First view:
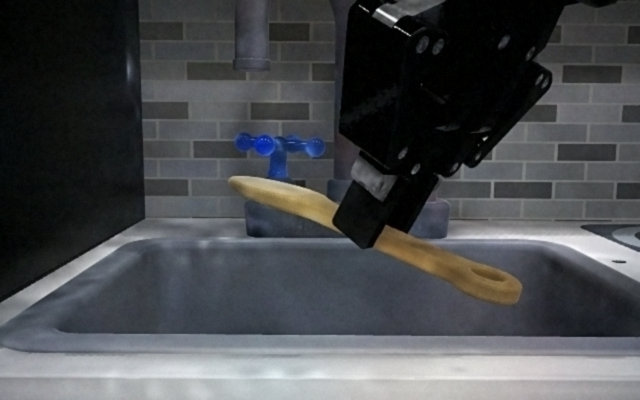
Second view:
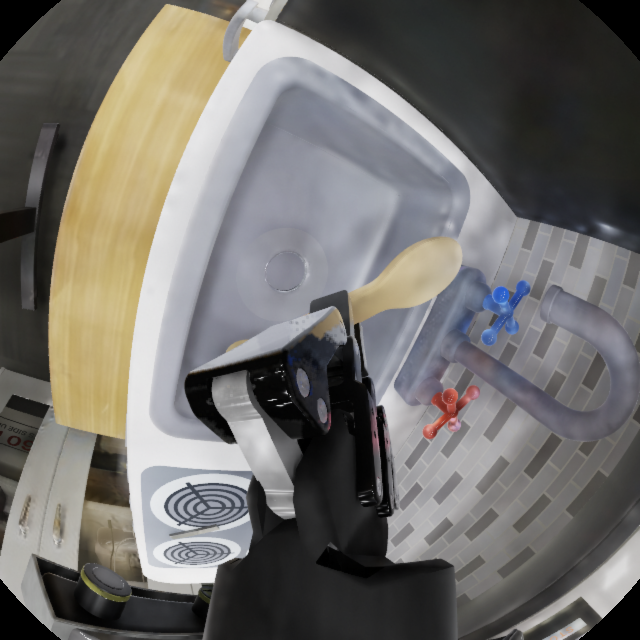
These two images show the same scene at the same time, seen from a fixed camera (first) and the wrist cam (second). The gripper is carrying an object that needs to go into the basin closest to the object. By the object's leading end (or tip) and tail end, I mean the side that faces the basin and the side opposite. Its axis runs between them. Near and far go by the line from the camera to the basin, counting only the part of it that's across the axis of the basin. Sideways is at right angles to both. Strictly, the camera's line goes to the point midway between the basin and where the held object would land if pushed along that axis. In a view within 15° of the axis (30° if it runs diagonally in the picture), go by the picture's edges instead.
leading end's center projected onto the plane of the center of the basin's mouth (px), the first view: (352, 275)
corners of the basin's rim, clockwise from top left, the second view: (286, 71), (463, 193), (350, 432), (168, 422)
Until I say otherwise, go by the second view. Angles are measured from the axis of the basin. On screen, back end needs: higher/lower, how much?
Higher, 14.4°
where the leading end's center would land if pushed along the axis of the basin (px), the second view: (331, 295)
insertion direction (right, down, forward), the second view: [-0.40, -0.39, 0.83]
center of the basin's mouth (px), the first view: (355, 276)
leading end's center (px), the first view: (353, 233)
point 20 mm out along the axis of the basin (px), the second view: (342, 308)
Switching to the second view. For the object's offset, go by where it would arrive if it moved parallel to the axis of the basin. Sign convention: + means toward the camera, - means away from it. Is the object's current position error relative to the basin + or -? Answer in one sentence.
The error is -.
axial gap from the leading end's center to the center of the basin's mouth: 19.6 mm
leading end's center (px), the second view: (346, 306)
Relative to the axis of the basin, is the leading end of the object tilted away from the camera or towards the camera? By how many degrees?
away, 0.9°
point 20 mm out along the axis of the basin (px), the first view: (356, 233)
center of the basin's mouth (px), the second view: (328, 296)
